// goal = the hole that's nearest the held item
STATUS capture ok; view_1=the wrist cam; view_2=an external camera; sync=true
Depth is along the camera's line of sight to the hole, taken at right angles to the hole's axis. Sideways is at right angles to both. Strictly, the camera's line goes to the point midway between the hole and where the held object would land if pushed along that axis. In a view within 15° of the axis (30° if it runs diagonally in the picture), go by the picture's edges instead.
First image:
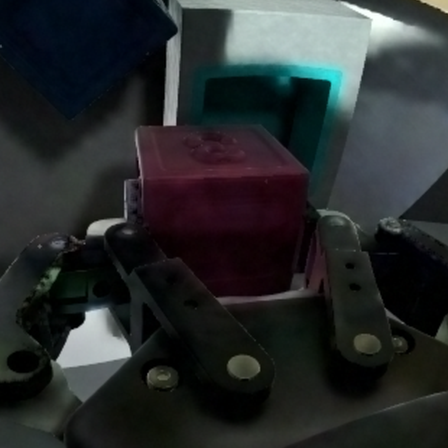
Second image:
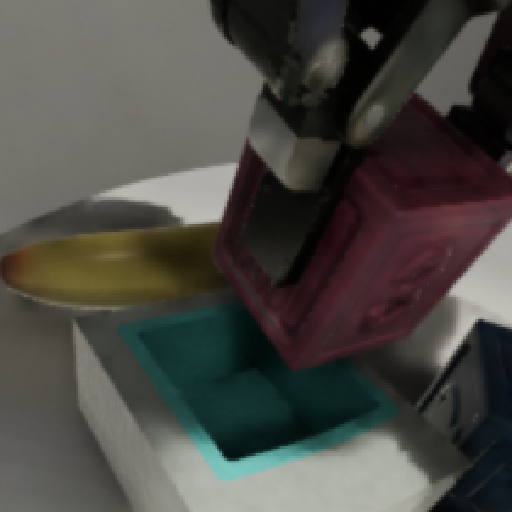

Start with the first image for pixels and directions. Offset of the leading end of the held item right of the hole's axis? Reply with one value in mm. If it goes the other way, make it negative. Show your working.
Leading end at [197, 183], hole at [262, 138]
Gap along the axis ≈ 9.7 mm
Pushed straight in, it lands at [193, 170]
Its miss has a component of 76.4 px left
Scale that way ≈ 2.26 px/mm
Offset = 76.4 / 2.26 = 33.8 mm
Answer: -33.8

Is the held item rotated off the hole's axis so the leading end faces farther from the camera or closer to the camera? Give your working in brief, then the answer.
If it were straight, the held item would be seen about 37° from end-on
It's seen about 27° from end-on
Its back end leans 37 - 27 = 10° closer to the camera, so its leading end points farther from the camera
Answer: Farther

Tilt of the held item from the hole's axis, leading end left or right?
Left

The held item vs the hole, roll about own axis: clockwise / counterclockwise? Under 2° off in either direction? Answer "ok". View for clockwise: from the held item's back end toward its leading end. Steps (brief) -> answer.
Across its leading end, its midline runs from [135, 185] to [256, 181]
Matched to the hole, that would run from [135, 184] to [256, 181]
So it's rolled about 1° counterclockwise
Answer: ok
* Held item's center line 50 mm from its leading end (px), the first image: [222, 246]
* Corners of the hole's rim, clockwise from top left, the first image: [205, 74], [332, 77], [306, 189], [193, 194]
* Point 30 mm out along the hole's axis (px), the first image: [285, 176]
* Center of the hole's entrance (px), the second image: [258, 369]
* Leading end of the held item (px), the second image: [309, 299]
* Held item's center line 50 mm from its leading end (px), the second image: [395, 149]
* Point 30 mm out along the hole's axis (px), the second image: [285, 283]
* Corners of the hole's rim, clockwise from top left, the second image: [134, 331], [276, 303], [385, 409], [230, 467]
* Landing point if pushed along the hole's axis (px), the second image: [300, 322]

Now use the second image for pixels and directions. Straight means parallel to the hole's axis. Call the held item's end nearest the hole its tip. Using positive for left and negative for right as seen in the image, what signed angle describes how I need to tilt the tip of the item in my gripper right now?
-8°

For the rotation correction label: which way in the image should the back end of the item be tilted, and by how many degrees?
Left, 8°
